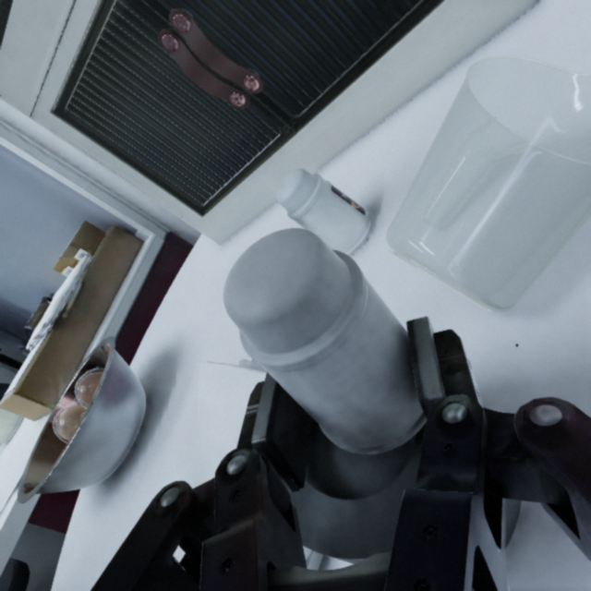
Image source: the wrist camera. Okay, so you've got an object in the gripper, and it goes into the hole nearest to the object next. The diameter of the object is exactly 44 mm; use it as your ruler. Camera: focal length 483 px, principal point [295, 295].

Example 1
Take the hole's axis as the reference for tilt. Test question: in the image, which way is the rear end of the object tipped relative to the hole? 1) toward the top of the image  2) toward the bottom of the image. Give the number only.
1

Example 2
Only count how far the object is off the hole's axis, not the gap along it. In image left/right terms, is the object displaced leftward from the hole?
No

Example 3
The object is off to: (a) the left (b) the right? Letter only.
b

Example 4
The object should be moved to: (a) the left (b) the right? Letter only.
a

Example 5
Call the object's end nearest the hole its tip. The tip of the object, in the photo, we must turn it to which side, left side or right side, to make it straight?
left

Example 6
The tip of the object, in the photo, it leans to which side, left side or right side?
right

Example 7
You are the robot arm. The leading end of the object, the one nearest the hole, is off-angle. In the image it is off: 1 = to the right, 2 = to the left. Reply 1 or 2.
1

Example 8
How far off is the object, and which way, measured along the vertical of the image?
10 mm toward the top

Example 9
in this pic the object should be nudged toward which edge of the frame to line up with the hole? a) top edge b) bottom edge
b
